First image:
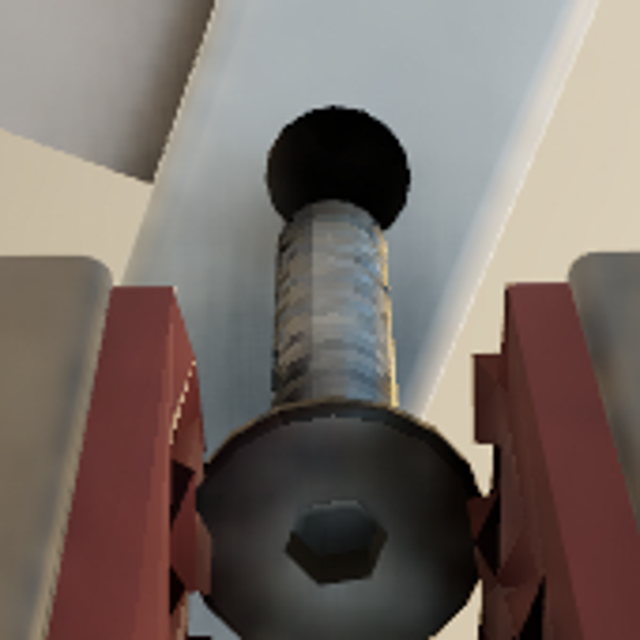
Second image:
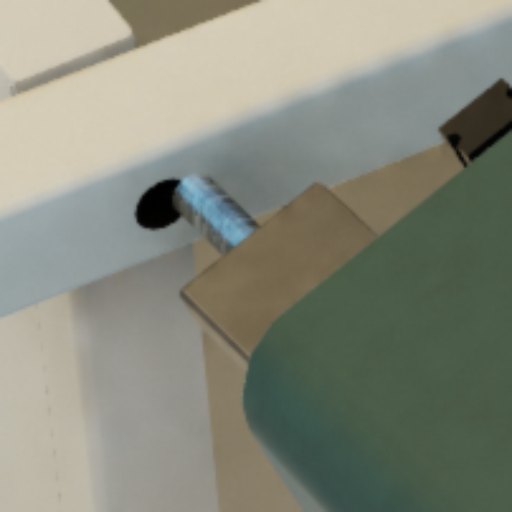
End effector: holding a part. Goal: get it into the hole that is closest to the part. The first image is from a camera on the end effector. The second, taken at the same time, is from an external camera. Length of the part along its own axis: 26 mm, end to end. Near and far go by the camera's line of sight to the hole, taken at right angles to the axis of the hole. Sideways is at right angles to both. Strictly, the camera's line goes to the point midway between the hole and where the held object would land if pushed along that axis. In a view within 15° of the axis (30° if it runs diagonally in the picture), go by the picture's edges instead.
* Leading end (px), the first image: (331, 245)
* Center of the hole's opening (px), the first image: (337, 177)
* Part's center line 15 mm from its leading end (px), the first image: (333, 398)
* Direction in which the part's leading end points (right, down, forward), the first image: [0.02, -0.44, 0.90]
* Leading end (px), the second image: (190, 191)
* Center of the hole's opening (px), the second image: (163, 204)
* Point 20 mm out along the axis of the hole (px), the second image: (256, 322)
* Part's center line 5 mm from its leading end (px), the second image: (214, 214)
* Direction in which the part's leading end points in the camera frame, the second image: [-0.51, -0.47, 0.72]
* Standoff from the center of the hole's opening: 0.6 mm
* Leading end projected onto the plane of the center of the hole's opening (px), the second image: (188, 188)
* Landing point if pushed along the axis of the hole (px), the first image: (332, 241)

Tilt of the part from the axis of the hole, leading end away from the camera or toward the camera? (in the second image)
Away

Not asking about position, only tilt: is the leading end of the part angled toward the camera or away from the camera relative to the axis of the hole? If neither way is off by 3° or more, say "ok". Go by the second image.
Away

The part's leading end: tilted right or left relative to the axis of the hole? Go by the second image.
Left

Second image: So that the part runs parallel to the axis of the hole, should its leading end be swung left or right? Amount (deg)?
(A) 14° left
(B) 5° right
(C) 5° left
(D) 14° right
B

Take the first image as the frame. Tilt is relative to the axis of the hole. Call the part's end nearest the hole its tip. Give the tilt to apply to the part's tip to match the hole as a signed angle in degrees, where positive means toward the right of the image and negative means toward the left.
+8°

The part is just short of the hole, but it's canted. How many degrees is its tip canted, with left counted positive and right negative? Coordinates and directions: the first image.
+8°

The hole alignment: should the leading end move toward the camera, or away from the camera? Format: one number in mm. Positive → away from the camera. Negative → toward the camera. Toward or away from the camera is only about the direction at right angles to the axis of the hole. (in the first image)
-2.9

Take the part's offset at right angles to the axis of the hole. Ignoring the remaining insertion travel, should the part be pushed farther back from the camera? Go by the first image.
No.
